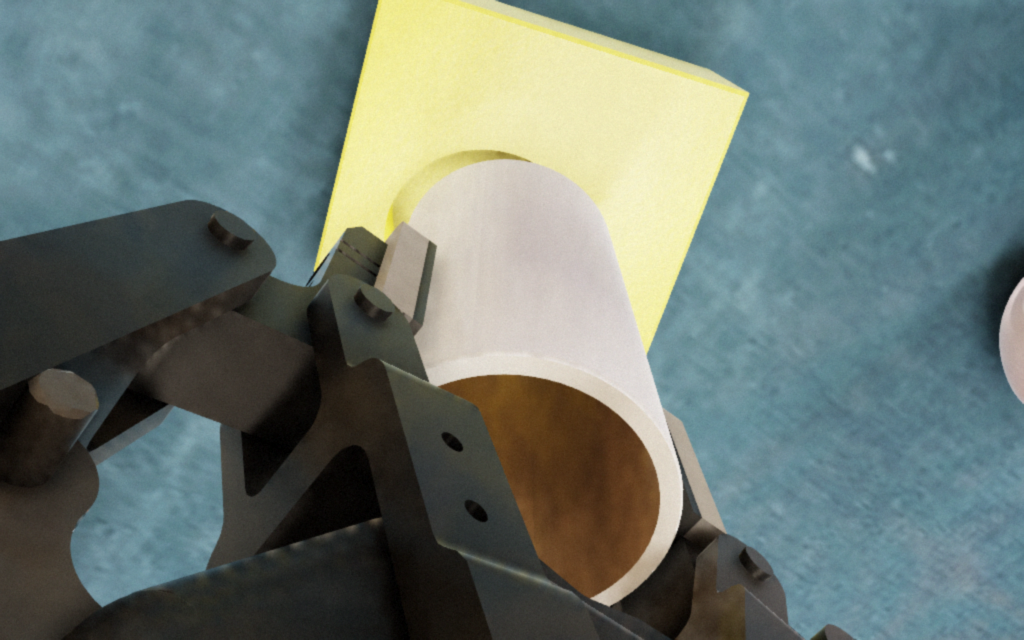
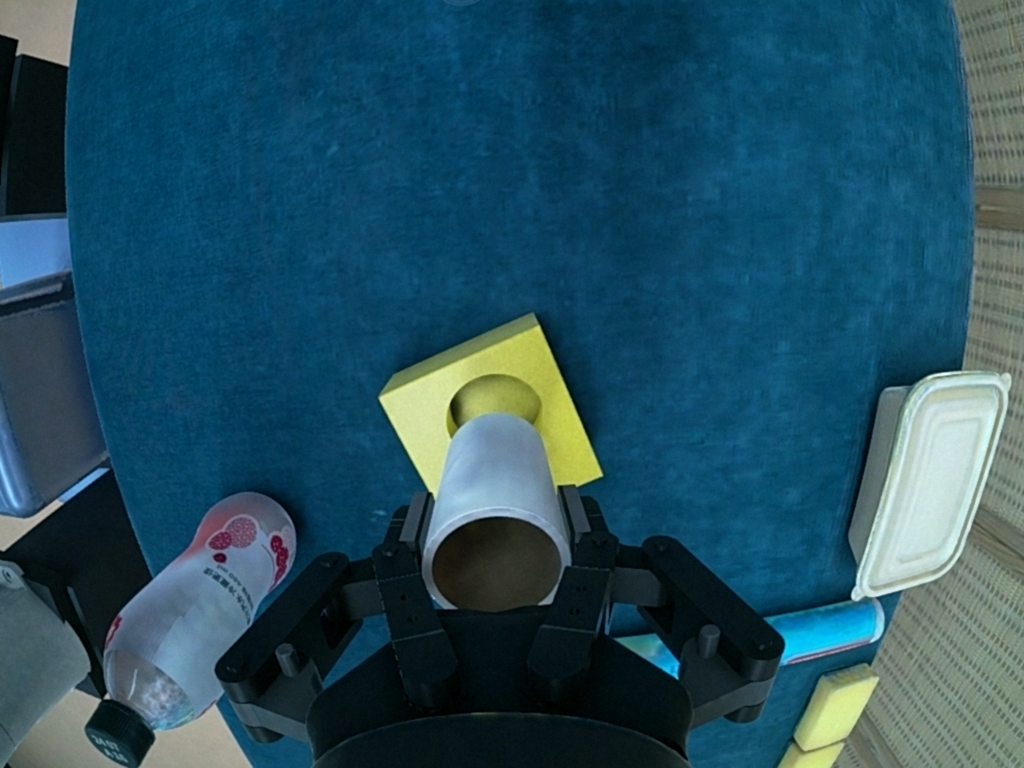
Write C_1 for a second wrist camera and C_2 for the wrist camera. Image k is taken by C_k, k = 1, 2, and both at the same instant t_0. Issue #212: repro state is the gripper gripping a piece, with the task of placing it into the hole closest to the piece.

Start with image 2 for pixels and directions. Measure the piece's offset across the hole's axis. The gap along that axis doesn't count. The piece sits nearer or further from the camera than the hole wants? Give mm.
Further, 8.6 mm.
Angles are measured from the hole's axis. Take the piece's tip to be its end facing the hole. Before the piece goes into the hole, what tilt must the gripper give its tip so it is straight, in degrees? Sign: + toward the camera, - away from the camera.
+2°
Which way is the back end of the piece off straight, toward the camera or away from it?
Toward the camera, by 2°.
